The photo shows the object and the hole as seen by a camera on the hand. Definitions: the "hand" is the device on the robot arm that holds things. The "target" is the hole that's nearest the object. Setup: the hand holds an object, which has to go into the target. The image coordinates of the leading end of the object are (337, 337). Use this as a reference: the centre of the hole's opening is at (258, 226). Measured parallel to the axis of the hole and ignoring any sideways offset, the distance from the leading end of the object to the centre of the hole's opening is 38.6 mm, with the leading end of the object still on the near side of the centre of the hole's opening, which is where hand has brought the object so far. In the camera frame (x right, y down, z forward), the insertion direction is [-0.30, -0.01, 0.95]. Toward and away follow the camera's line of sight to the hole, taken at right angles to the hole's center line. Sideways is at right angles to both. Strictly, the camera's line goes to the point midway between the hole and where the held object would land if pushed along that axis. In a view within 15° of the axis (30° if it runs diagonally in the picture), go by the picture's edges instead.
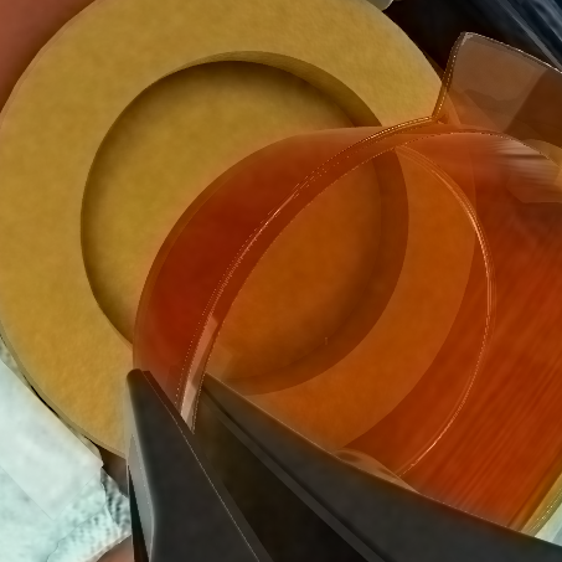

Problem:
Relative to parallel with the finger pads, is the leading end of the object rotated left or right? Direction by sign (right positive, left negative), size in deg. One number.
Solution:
0
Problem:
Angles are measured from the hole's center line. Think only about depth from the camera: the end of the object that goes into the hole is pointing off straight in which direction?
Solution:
Toward the camera
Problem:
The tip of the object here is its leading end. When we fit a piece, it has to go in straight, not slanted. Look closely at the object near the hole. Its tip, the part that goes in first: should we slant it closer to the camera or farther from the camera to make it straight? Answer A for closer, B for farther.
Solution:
B
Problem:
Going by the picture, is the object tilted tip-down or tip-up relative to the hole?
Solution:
tip-up
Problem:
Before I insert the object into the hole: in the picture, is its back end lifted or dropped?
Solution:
Dropped
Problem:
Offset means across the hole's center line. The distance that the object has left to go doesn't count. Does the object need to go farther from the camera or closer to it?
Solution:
Closer to the camera, by 11 mm.
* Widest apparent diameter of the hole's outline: 345 px
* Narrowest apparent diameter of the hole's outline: 325 px
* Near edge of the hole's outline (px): (94, 157)
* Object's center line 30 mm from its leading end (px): (426, 389)
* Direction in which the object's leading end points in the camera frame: [-0.35, -0.08, 0.93]
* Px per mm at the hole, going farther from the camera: 3.8
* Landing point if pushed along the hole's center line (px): (270, 302)
